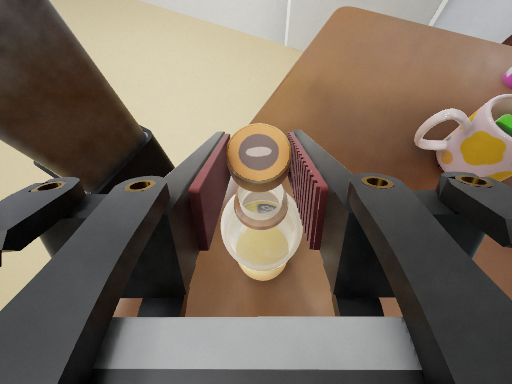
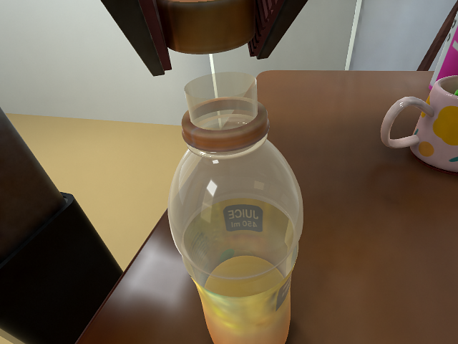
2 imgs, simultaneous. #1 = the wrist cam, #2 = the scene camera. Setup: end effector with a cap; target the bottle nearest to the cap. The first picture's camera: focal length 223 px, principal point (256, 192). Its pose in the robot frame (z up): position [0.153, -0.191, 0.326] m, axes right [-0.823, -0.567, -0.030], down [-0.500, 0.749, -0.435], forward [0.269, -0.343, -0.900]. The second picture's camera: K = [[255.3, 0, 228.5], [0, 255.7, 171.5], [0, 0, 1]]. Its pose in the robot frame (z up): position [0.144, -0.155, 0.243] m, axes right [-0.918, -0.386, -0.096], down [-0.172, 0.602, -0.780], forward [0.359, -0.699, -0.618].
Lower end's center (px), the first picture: (259, 163)
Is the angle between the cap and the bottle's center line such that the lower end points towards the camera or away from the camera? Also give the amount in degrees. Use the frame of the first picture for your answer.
Away, 10°
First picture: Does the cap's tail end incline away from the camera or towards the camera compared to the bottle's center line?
Towards
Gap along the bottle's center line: 25.6 mm
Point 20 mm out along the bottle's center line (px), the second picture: (217, 58)
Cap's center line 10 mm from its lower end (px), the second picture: (205, 1)
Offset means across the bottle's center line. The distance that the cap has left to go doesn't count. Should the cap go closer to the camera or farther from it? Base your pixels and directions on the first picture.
Closer
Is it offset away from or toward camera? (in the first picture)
Away
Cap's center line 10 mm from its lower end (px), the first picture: (258, 155)
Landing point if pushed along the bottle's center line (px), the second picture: (217, 103)
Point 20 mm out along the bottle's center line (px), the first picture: (260, 184)
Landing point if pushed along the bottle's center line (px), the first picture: (259, 185)
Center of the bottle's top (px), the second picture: (223, 113)
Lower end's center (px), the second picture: (209, 34)
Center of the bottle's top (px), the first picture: (260, 200)
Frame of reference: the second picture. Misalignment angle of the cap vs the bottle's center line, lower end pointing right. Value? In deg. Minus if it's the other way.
-1
